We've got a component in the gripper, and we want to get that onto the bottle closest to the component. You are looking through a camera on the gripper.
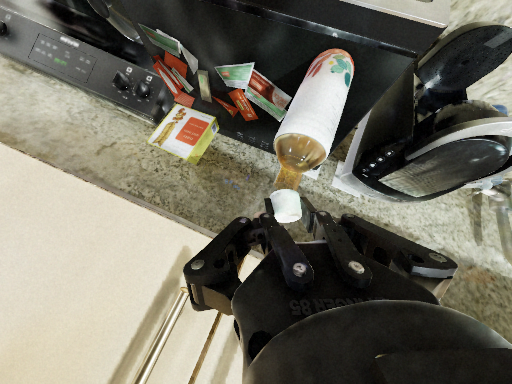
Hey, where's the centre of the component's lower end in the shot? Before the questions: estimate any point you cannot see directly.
x=284, y=196
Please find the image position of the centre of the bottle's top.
x=284, y=188
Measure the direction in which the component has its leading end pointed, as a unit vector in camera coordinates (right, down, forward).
[0.02, -0.85, 0.52]
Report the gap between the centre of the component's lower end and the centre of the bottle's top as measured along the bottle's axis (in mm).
9
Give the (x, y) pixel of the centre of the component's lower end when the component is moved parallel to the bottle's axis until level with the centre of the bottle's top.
x=286, y=189
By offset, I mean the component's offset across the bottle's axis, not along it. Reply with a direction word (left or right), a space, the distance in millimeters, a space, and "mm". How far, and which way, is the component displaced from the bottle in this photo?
right 3 mm
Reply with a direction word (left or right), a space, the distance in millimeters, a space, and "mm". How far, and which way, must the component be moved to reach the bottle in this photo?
left 3 mm
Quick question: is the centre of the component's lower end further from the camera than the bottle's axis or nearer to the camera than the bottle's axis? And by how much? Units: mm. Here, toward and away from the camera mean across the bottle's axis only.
Unclear from this view: probably between 1 mm nearer and 11 mm further. A closer look or another angle would help.
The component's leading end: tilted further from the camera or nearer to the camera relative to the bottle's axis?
Further
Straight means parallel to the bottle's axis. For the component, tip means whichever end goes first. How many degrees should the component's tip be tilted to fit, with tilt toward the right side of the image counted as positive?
21.8°
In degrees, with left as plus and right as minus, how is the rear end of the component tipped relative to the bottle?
-21.8°
